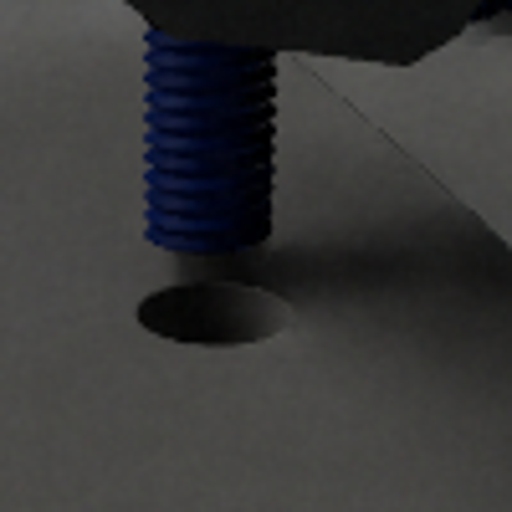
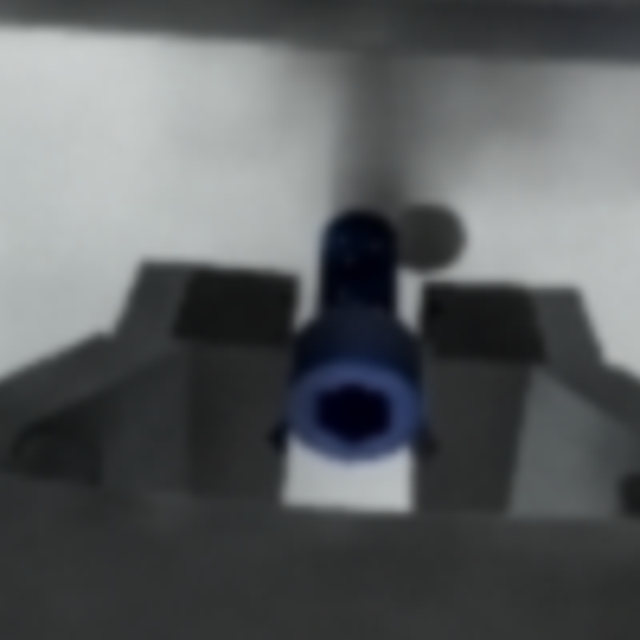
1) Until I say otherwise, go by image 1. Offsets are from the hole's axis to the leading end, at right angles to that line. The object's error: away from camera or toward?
Away from the camera.
